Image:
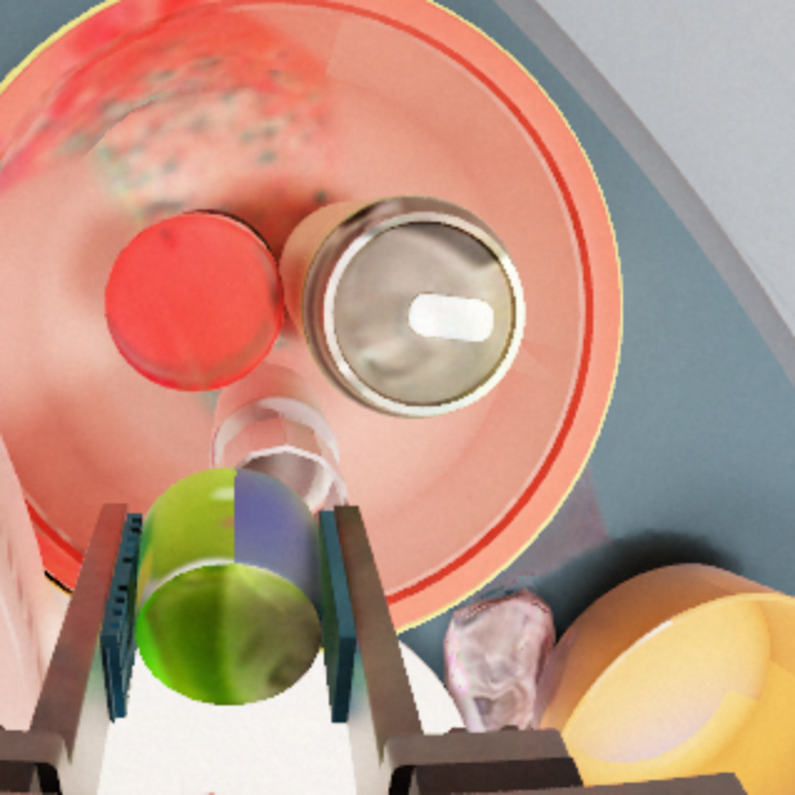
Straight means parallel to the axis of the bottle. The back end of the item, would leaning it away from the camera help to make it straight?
No
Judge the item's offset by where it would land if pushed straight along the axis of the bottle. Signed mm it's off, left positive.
12.7 mm
